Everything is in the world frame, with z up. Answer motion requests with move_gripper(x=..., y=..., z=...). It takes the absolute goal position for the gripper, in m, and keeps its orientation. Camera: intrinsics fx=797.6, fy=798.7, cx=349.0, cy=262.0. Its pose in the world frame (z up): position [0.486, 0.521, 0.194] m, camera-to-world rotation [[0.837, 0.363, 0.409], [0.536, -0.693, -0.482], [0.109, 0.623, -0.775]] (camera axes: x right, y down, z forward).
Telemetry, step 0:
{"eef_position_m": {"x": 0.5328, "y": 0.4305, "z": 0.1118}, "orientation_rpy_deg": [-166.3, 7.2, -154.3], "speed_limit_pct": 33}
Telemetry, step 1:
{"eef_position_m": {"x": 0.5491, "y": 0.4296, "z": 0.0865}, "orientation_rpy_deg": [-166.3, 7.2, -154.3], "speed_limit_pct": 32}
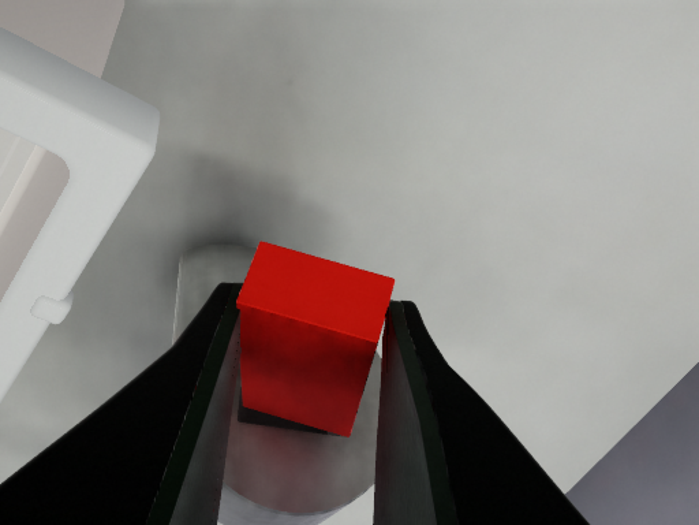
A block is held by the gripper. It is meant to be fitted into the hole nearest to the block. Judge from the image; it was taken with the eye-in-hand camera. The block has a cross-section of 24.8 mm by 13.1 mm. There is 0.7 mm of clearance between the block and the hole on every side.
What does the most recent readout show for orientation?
[-166.3, 7.2, -154.3]
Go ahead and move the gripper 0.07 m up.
move_gripper(x=0.5491, y=0.4296, z=0.1565)
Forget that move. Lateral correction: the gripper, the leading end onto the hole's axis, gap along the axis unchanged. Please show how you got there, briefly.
Now at {"x": 0.5491, "y": 0.4296, "z": 0.0865}
Move by {"x": -0.0006, "y": 0.0001, "z": -0.0006}
x: 0.5491 - 0.0006 = 0.5485
y: 0.4296 + 0.0001 = 0.4297
z: 0.0865 - 0.0006 = 0.0859
=> move_gripper(x=0.5485, y=0.4297, z=0.0859)
